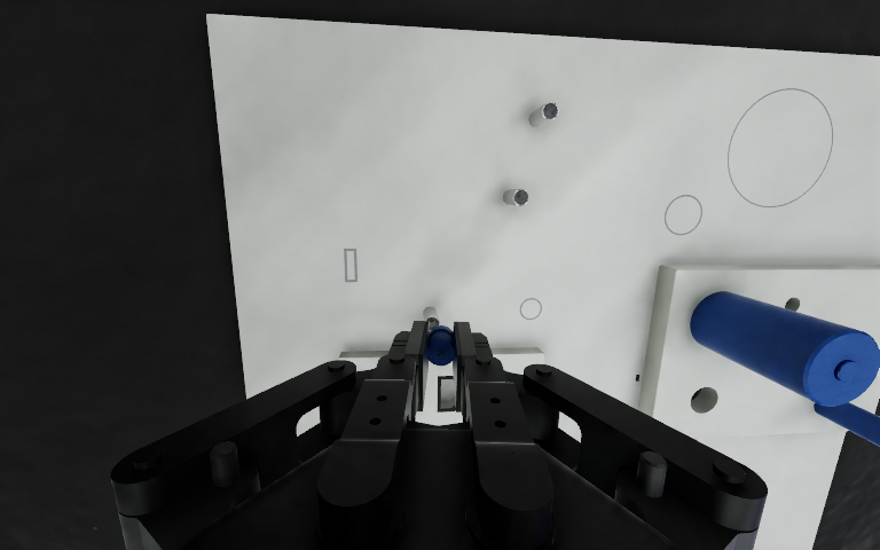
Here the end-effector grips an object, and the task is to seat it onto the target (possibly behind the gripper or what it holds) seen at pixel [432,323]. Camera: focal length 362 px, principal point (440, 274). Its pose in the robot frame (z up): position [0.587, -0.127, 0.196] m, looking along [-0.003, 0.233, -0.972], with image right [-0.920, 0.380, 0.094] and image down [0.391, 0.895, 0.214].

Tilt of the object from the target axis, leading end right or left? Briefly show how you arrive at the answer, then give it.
Leading end at (441, 337)
20 mm back along its center line: (440, 357)
If it were straight, that would be at (446, 356)
The difference has a component of 5.3 px left
At about 2.48 px/mm, that's 5.3 / 2.48 = 2.1 mm
Its back end leans asin(2.1 / 20) = 6° that way, so its leading end points right
Final answer: Right
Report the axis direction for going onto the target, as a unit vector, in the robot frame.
[0.00, 0.00, -1.00]
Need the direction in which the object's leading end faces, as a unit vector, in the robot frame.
[-0.10, 0.04, -0.99]
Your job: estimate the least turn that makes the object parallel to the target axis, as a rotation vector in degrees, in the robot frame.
[-2, -6, 0]
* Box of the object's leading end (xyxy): [427, 325, 454, 350]
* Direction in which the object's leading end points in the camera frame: [0.01, -0.22, 0.98]
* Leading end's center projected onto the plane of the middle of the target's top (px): (437, 324)
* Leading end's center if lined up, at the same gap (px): (435, 337)
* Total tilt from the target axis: 6°
